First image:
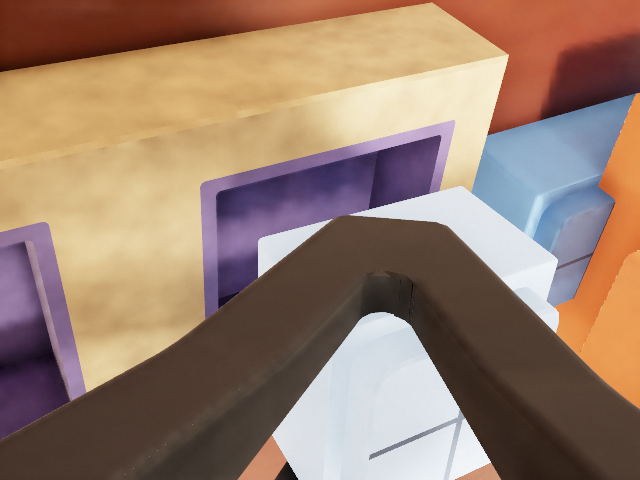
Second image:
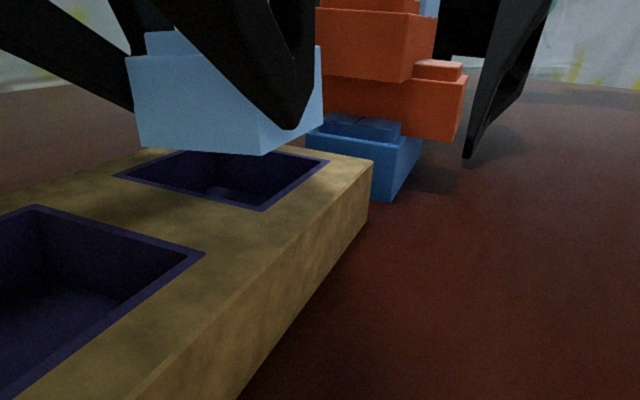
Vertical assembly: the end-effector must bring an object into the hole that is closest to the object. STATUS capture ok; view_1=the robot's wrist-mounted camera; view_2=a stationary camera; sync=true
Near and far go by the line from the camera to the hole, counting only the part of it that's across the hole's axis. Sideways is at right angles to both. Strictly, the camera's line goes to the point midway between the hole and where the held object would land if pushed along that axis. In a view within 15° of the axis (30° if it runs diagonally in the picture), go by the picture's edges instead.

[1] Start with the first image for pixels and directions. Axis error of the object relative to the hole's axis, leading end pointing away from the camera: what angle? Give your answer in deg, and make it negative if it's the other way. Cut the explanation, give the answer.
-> 6

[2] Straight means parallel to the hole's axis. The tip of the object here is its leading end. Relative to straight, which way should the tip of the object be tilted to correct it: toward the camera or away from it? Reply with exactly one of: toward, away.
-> toward

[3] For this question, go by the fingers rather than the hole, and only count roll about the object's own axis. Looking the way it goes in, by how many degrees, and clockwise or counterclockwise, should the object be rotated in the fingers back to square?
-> It should be rotated 2° counterclockwise back to square.

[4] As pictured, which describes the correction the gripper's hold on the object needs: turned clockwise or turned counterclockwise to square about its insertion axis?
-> It needs to be turned counterclockwise.

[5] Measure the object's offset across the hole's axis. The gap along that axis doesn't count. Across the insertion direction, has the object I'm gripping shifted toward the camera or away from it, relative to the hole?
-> It has shifted away from the camera.

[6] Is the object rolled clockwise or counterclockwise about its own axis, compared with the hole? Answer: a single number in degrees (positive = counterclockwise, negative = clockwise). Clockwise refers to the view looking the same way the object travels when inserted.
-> -1

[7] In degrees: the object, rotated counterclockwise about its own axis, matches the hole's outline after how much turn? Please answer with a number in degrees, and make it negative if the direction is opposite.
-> 1
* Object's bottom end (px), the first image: [358, 302]
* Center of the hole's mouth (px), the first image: [326, 257]
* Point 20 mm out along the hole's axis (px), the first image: [400, 351]
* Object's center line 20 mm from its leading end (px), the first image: [440, 396]
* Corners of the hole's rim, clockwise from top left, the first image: [215, 192], [442, 134], [404, 302], [219, 370]
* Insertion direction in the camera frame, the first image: [-0.48, -0.61, 0.63]
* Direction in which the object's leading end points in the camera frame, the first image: [-0.47, -0.52, 0.71]
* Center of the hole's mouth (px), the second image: [231, 167]
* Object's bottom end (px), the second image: [238, 134]
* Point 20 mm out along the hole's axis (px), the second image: [230, 85]
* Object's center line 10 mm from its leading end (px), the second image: [233, 92]
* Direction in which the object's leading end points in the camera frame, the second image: [0.04, 0.93, 0.37]
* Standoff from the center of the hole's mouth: 8.6 mm
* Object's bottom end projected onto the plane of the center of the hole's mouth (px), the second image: [238, 168]
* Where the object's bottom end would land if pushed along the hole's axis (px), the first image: [328, 264]
